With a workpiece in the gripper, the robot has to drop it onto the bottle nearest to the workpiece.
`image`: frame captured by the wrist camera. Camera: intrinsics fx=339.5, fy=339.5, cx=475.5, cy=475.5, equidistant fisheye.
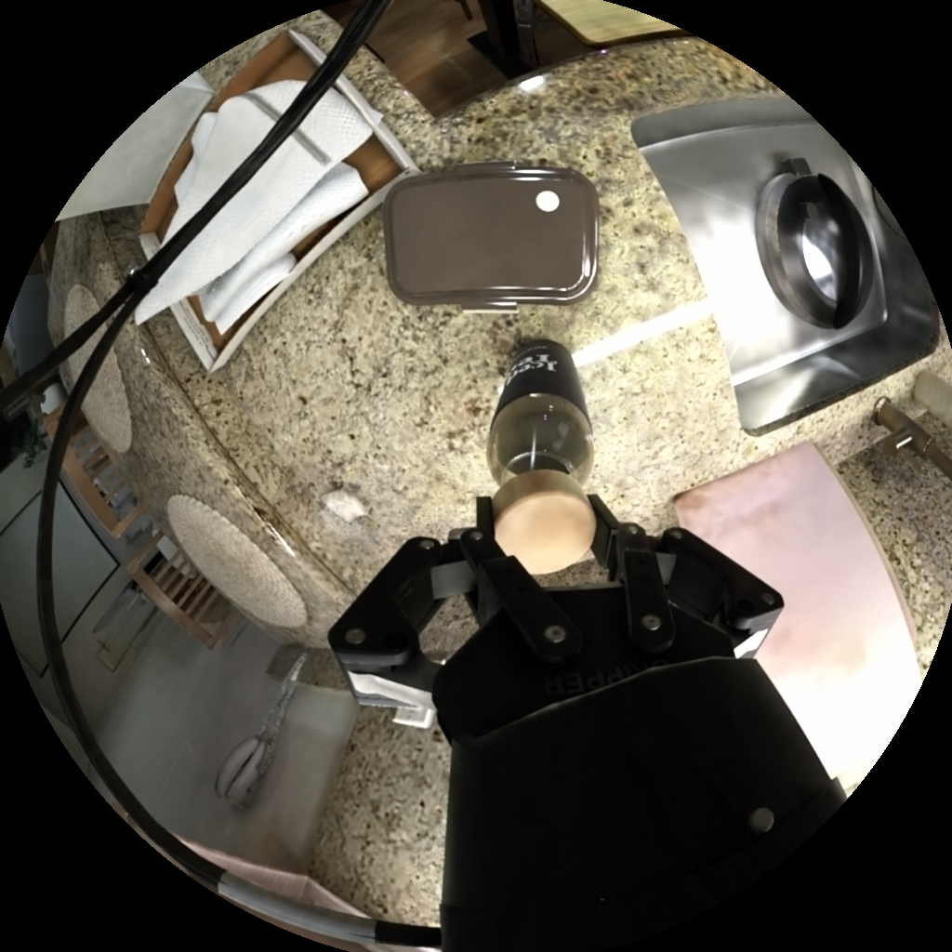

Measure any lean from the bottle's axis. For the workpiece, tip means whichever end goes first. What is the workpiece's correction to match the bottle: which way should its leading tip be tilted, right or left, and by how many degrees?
Right, 11 degrees

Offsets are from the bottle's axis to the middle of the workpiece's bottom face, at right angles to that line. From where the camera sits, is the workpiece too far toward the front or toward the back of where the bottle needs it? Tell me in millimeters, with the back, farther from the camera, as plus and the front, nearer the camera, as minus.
+2.6 mm

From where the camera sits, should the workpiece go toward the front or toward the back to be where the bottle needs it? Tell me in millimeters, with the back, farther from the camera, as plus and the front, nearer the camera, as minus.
-2.6 mm

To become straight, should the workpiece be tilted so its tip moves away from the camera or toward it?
It should be tilted so its tip moves toward the camera.

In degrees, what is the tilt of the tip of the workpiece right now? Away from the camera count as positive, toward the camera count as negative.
+4°

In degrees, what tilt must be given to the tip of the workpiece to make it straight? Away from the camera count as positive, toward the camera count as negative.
-4°
